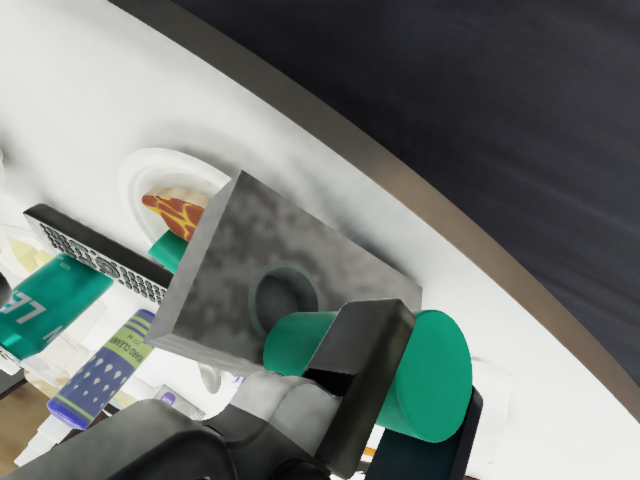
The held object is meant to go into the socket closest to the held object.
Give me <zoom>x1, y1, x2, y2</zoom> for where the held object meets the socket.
<zoom>180, 160, 490, 470</zoom>
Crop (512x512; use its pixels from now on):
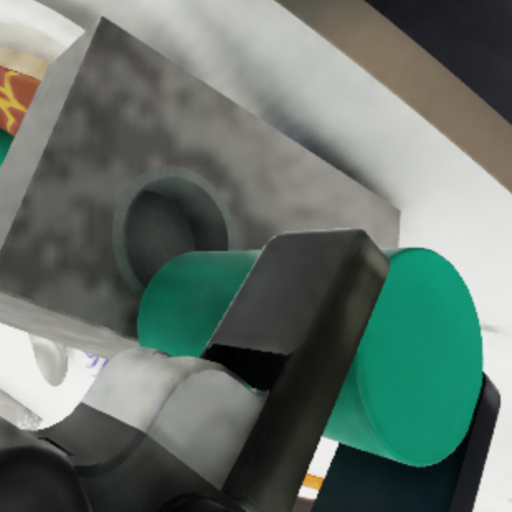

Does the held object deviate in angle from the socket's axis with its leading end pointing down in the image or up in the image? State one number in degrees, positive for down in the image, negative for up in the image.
-7

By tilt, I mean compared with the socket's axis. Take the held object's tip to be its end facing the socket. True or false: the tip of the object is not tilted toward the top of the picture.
False

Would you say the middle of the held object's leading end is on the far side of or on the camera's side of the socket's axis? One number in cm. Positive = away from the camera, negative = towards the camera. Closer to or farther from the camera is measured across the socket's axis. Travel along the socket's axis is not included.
-0.6

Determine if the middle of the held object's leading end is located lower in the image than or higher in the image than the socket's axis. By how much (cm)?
1.9 cm lower
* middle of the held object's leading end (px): [195, 319]
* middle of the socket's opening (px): [179, 238]
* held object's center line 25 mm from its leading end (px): [268, 329]
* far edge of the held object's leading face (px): [247, 306]
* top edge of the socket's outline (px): [168, 176]
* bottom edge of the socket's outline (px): [190, 302]
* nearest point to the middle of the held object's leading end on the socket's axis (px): [202, 231]
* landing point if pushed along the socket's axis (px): [171, 321]
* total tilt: 8 degrees
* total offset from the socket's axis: 2.0 cm
